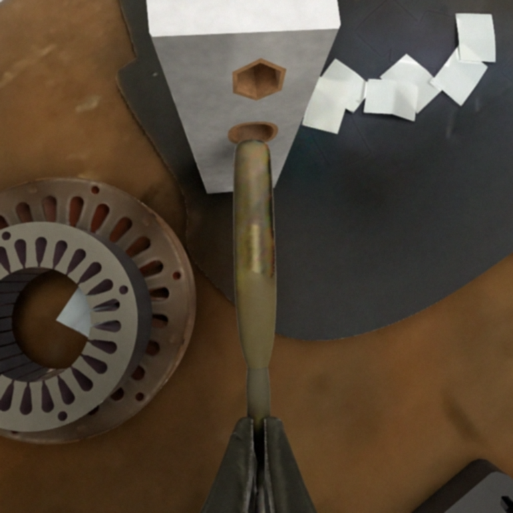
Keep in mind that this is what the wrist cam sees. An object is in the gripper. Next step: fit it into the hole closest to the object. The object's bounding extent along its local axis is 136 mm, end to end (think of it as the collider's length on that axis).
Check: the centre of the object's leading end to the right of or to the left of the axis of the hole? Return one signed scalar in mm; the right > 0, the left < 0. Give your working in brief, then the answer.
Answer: Leading end at [251, 143], hole at [252, 134]
Gap along the axis ≈ 4.1 mm
Pushed straight in, it lands at [250, 131]
Its miss has a component of 2.1 px to the left
Scale that way ≈ 3.01 px/mm
Offset = 2.1 / 3.01 = 0.7 mm
Answer: -0.7

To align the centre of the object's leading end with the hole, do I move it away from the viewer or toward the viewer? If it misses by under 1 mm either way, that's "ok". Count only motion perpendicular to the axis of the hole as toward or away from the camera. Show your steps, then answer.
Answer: Leading end at [251, 143], hole at [252, 134]
Gap along the axis ≈ 4.1 mm
Pushed straight in, it lands at [250, 131]
Its miss has a component of 2.6 px toward the viewer
Scale that way ≈ 1.55 px/mm
Offset = 2.6 / 1.55 = 1.7 mm
Answer: Away

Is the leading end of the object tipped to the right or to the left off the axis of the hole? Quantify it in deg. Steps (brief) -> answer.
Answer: Leading end at [251, 143]
50 mm back along its center line: [255, 296]
If it were straight, that would be at [269, 296]
The difference has a component of 14.1 px to the left
At about 3.12 px/mm, that's 14.1 / 3.12 = 4.5 mm
Its tail end leans asin(4.5 / 50) = 5° that way, so its leading end points to the right
Answer: 5 degrees right

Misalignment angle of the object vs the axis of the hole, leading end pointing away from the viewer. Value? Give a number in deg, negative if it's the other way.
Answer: -3
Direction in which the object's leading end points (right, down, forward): [-0.02, -1.00, 0.02]
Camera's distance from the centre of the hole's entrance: 10.2 cm
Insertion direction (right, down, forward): [-0.11, -0.99, 0.07]
